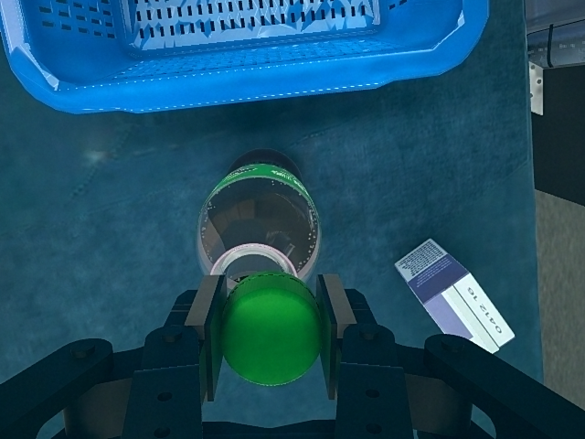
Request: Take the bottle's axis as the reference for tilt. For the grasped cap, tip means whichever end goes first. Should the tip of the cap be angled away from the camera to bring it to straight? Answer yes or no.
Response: no
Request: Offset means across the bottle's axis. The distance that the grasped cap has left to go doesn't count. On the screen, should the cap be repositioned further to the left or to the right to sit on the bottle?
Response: It should be repositioned further to the left.
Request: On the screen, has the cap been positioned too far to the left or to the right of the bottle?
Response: It has been positioned too far to the right.
